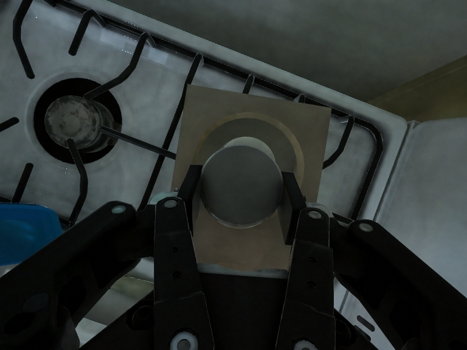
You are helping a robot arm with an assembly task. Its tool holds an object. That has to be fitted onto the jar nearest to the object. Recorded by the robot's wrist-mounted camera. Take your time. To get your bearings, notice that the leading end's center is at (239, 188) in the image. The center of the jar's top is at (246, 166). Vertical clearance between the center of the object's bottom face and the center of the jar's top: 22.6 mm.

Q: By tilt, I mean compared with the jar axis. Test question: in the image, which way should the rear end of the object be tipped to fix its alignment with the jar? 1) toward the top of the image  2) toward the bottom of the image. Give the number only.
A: 2
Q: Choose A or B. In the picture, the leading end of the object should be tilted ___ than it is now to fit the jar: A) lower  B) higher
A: B
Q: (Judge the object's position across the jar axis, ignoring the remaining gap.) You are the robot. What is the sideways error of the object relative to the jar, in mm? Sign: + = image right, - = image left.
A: -6.1 mm
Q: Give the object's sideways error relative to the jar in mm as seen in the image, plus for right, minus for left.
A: -6.1 mm
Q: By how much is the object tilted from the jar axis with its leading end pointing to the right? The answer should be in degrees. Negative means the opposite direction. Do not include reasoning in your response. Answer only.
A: -0.2
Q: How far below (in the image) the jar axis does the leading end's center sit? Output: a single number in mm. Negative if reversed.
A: 13.0
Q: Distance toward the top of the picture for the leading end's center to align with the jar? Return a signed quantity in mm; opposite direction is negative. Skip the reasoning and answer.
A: 13.0
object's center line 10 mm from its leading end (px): (241, 184)
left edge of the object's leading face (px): (200, 189)
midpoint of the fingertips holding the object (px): (240, 181)
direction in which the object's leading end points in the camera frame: [-0.05, 0.27, 0.96]
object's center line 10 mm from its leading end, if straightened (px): (241, 190)
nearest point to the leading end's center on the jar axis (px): (250, 166)
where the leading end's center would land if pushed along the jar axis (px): (237, 186)
